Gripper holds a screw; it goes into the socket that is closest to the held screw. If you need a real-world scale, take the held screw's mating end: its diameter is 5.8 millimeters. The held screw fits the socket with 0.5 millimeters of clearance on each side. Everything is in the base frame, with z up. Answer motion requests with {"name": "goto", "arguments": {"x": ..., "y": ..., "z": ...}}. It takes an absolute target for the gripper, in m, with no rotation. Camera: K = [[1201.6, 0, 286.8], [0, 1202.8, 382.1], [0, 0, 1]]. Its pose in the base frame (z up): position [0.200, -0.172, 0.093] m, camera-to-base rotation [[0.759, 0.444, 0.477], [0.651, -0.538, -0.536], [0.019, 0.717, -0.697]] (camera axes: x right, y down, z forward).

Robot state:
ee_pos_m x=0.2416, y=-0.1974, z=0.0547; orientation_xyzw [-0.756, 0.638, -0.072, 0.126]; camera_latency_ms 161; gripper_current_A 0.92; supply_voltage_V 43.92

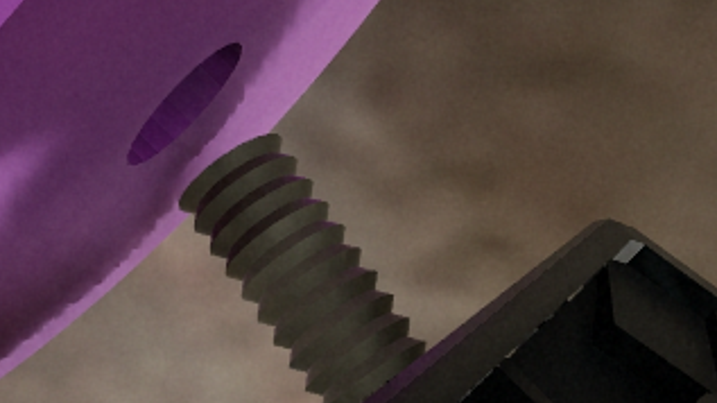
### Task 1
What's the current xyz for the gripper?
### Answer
x=0.2416, y=-0.1974, z=0.0547
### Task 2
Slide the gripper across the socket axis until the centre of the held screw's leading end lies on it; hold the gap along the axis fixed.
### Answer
{"name": "goto", "arguments": {"x": 0.2383, "y": -0.1938, "z": 0.0594}}
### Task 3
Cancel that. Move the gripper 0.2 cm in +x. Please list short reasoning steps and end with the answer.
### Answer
Now at x=0.2416, y=-0.1974, z=0.0547
Move by x=0.0020, y=0.0000, z=0.0000
x: 0.2416 + 0.0020 = 0.2436
y: -0.1974 + 0.0000 = -0.1974
z: 0.0547 + 0.0000 = 0.0547
=> {"name": "goto", "arguments": {"x": 0.2436, "y": -0.1974, "z": 0.0547}}
